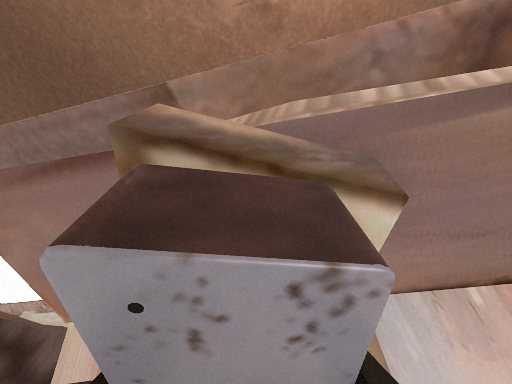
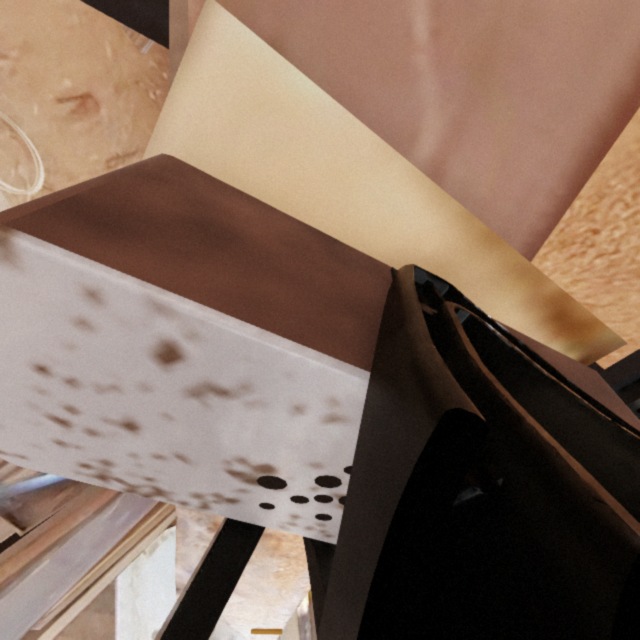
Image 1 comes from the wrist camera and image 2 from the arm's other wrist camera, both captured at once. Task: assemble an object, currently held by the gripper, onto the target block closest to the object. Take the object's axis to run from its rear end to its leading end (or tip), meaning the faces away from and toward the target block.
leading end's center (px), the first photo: x=240, y=306
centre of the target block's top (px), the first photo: x=243, y=292
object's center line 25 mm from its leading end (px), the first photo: x=239, y=375
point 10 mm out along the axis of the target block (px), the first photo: x=240, y=313
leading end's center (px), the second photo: x=349, y=358
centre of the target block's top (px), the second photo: x=337, y=333
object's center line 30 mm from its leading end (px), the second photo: x=350, y=462
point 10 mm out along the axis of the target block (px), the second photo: x=336, y=352
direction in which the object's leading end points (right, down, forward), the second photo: [0.07, -0.62, 0.78]
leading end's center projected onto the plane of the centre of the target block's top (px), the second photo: x=349, y=339
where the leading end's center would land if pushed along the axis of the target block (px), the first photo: x=243, y=286
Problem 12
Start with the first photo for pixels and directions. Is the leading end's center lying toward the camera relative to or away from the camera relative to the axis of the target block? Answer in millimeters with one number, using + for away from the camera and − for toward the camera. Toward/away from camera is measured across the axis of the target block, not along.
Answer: -4
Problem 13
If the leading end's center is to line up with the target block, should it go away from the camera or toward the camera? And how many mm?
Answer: away, 4 mm
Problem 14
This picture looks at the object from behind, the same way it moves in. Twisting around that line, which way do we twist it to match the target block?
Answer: Clockwise.
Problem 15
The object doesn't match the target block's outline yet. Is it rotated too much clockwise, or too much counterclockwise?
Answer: It's rotated too much counterclockwise.
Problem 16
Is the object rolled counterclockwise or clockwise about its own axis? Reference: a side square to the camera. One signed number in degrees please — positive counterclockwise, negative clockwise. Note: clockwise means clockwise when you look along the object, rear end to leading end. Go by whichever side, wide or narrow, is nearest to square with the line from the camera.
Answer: 1.9
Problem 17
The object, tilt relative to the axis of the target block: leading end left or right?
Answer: left
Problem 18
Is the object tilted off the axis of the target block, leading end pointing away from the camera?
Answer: yes
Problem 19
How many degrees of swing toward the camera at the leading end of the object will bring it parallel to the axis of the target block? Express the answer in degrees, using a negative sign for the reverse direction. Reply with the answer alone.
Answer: 4.1
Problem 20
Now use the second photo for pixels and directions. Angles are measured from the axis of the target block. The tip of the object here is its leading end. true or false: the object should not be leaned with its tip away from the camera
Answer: false
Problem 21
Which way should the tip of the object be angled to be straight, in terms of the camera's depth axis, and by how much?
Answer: Away from the camera, 7.8°
